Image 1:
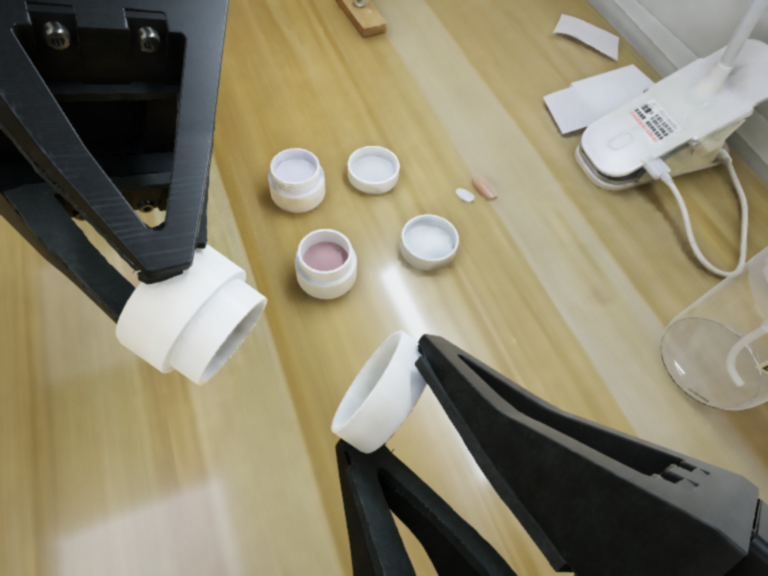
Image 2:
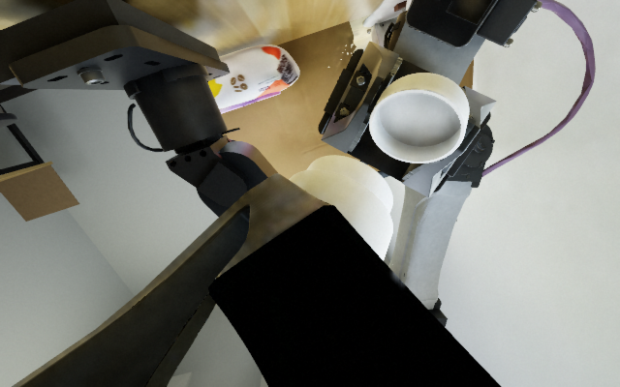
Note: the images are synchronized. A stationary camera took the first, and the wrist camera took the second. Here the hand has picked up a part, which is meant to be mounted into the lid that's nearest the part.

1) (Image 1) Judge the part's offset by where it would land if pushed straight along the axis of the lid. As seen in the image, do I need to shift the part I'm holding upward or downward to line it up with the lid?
upward

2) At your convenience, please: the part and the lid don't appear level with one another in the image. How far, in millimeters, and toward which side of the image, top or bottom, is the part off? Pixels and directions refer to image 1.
Toward the bottom, 12 mm

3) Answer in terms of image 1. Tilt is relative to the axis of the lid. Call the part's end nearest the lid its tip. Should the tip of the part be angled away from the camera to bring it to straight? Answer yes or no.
yes

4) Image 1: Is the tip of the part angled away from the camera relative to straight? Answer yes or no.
no

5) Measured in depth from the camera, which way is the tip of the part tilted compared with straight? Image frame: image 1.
Toward the camera

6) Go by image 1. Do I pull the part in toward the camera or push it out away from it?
Pull it in toward the camera, 2 mm.

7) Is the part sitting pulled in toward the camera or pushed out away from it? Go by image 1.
Pushed out away from the camera, 2 mm.

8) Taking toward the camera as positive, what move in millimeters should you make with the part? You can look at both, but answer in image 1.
2 mm
